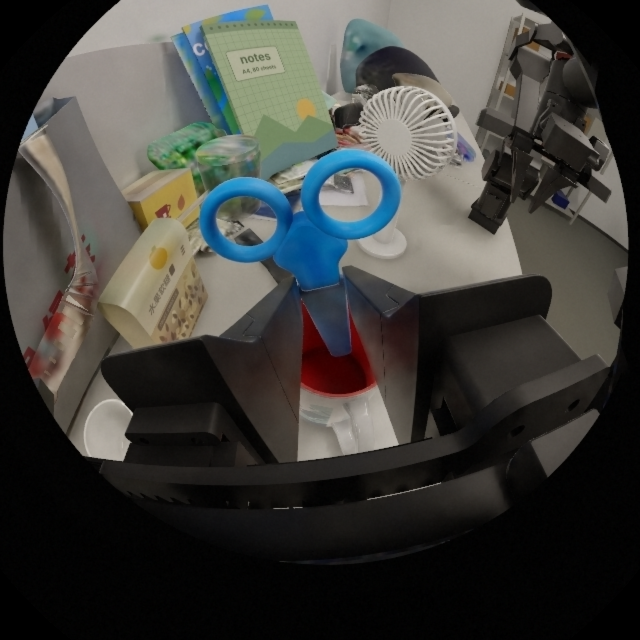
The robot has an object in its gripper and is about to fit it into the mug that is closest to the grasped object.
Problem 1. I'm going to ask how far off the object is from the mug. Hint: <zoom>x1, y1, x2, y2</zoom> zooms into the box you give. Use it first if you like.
<zoom>240, 190, 510, 460</zoom>
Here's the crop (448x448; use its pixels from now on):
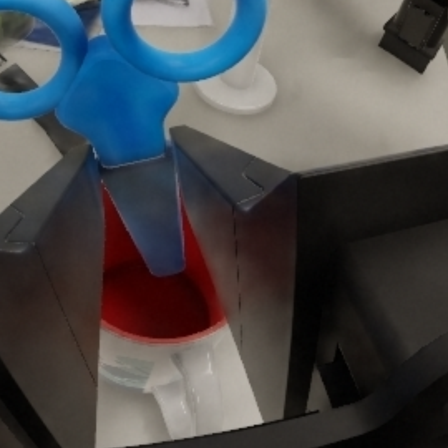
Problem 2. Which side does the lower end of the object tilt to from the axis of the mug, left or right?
right
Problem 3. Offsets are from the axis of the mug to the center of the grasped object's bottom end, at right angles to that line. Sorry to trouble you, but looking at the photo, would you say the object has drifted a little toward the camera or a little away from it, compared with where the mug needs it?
toward
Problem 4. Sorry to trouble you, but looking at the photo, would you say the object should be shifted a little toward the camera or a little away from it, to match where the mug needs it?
away
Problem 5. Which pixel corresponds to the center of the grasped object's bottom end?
[168, 269]
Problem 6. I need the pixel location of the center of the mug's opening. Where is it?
[160, 244]
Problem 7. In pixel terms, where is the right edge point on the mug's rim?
[255, 267]
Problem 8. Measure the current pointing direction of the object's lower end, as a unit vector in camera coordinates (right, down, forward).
[0.19, 0.50, 0.85]
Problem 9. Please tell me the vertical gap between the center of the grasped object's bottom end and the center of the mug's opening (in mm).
1 mm
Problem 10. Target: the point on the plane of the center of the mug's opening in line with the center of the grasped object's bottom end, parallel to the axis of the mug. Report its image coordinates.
[168, 269]
